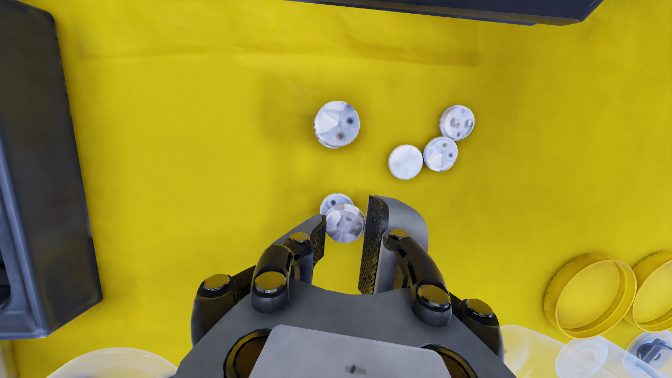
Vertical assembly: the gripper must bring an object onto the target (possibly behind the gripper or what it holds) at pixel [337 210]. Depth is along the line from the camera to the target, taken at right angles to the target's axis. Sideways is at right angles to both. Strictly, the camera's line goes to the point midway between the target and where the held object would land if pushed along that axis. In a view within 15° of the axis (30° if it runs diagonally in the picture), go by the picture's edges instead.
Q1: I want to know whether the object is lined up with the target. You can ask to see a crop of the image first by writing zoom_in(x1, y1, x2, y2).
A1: zoom_in(280, 150, 380, 250)
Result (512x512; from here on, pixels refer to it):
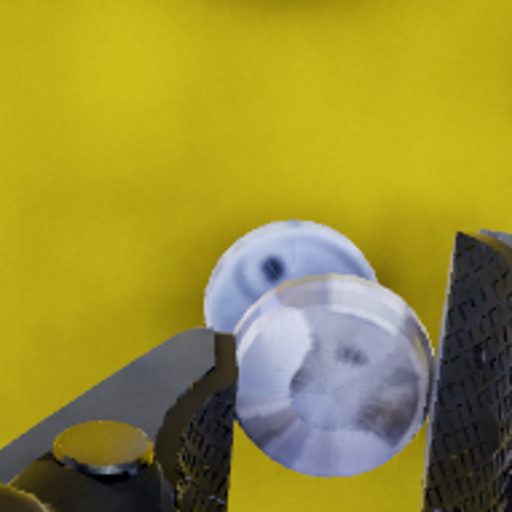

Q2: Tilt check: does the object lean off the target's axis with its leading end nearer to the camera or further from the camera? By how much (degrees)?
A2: 2.0 degrees nearer

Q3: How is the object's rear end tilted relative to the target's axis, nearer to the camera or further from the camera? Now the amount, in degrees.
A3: 2.0 degrees further

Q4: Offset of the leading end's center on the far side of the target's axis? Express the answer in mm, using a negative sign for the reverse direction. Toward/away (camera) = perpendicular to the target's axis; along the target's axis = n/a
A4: -0.4

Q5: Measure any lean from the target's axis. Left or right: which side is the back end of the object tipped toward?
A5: Left

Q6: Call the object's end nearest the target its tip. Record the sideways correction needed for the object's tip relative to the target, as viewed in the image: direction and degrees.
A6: Left, 10.2°
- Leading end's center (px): (330, 368)
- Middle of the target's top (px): (294, 312)
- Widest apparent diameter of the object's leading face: 208 px
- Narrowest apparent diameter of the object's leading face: 188 px
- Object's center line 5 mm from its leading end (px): (330, 387)
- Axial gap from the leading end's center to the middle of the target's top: 25.8 mm
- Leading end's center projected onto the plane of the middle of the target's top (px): (302, 305)
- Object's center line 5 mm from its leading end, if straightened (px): (336, 383)
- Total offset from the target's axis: 1.5 mm
